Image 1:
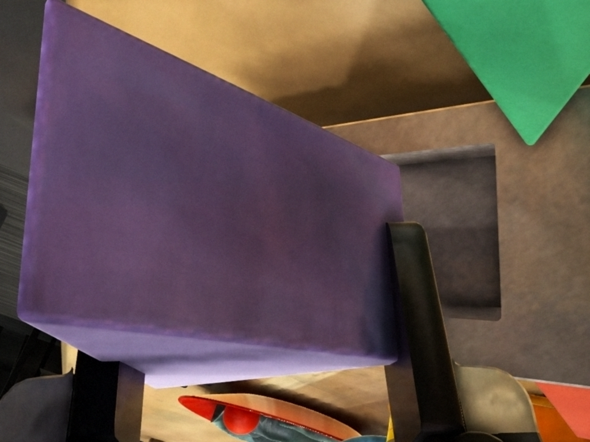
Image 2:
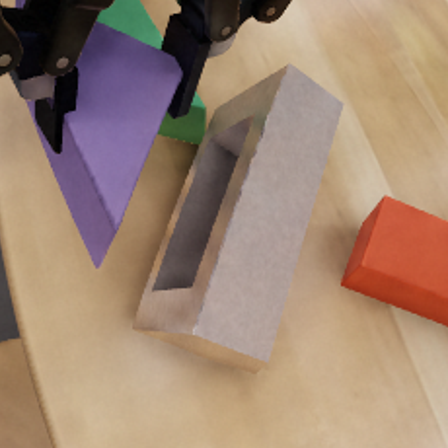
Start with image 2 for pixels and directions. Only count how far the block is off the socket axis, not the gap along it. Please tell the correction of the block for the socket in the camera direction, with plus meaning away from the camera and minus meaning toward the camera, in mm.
+11.5 mm

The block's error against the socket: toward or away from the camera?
Toward

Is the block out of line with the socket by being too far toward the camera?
Yes

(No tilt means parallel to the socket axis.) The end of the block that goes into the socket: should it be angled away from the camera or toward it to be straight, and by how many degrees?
Away from the camera, 11°

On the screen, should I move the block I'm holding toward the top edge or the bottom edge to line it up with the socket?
bottom

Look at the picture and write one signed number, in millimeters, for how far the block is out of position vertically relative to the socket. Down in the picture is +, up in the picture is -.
-2.4 mm

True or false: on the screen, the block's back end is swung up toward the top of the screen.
False
